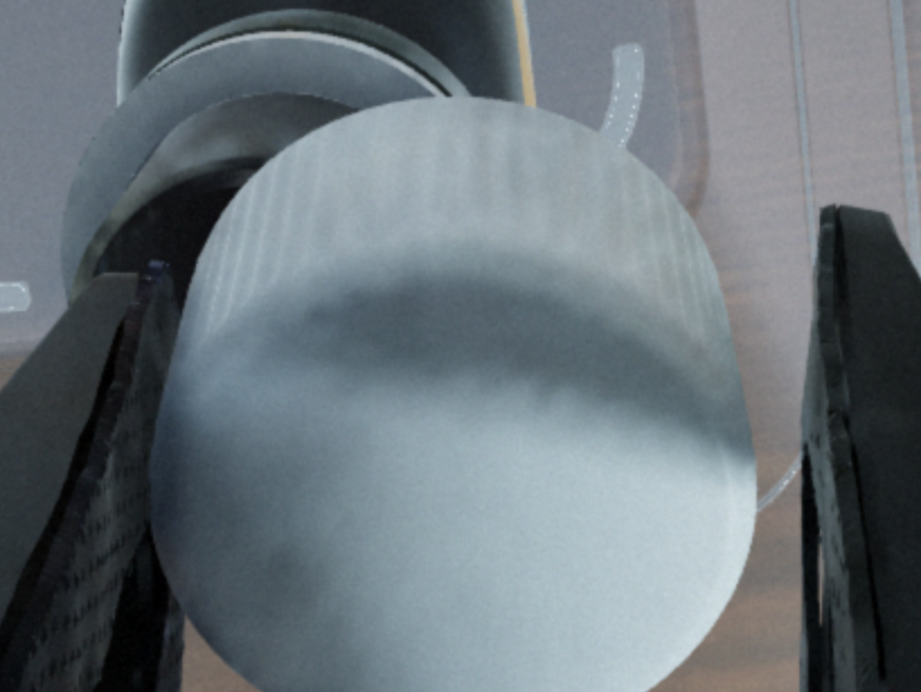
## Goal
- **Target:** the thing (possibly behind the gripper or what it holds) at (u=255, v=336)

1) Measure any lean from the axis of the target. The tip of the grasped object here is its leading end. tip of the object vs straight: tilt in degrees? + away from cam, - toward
-11.8°
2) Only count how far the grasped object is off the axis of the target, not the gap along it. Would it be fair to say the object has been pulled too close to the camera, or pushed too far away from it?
pulled
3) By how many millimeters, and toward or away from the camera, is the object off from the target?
4.1 mm toward the camera.
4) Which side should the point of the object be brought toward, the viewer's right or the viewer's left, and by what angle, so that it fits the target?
The viewer's right, 3.9°
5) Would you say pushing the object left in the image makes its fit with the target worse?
No
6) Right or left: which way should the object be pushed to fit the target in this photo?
It should be pushed to the left.
